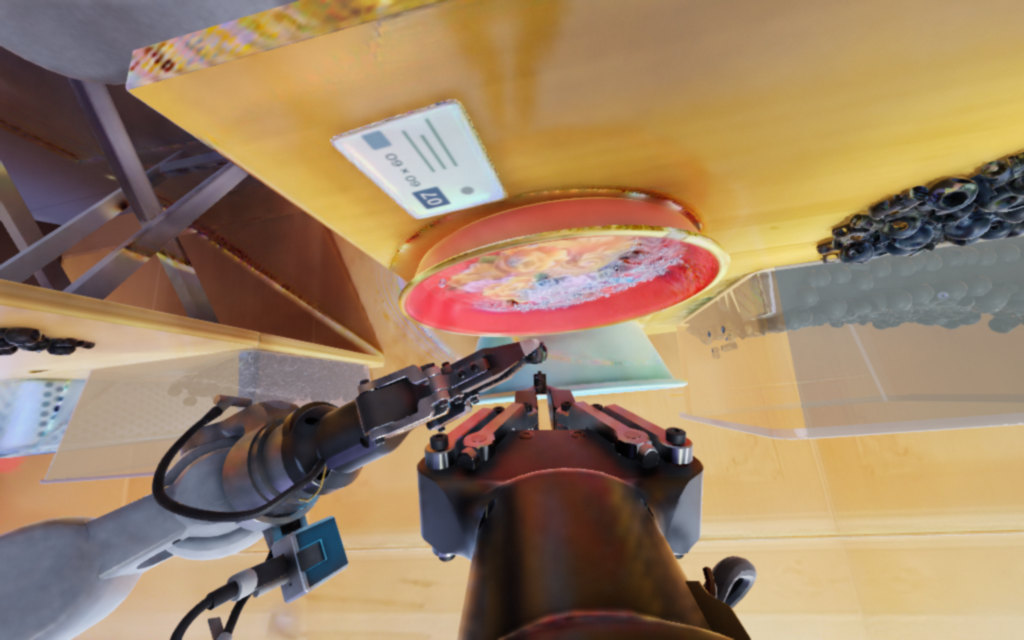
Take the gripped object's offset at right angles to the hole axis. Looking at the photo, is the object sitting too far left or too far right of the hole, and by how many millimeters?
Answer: Too far right, 2.0 mm
